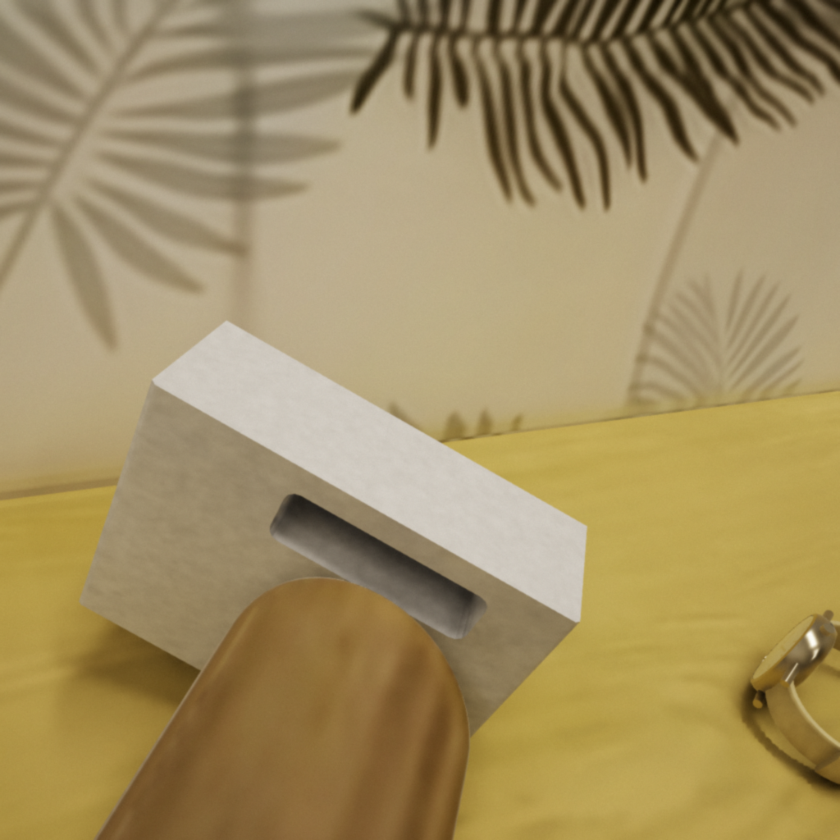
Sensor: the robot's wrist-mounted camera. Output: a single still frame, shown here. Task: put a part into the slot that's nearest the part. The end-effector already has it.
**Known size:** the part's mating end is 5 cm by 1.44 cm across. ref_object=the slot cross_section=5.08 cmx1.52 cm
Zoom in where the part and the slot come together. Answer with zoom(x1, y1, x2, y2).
zoom(130, 340, 630, 840)
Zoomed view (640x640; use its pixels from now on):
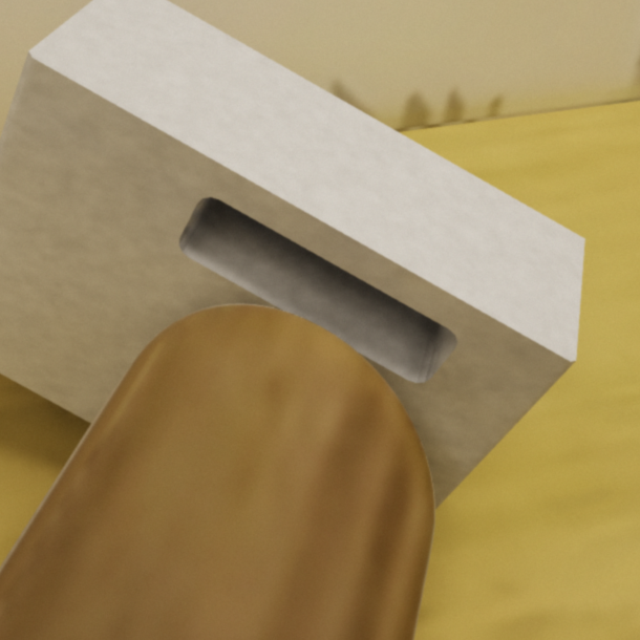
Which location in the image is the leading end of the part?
[317, 352]
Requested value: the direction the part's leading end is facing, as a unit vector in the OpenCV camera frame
[0.22, -0.45, 0.86]
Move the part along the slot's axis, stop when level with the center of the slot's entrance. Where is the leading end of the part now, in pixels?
[334, 311]
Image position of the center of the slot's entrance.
[316, 292]
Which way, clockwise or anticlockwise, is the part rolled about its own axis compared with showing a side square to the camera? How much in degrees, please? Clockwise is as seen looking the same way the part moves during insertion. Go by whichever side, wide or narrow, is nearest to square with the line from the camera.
15 degrees clockwise
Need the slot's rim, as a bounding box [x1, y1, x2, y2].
[173, 191, 464, 388]
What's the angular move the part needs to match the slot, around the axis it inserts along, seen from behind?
6 degrees counterclockwise
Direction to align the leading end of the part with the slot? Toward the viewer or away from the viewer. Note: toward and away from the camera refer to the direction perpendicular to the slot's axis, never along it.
Toward
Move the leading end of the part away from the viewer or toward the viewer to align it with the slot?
Toward
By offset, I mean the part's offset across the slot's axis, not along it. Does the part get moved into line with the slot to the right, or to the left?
left
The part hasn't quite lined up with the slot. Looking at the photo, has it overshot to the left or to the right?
It has overshot to the right.
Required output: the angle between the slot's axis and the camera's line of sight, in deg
44
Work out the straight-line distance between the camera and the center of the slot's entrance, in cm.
16.9 cm
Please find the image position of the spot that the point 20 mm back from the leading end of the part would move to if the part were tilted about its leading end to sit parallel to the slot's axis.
[278, 447]
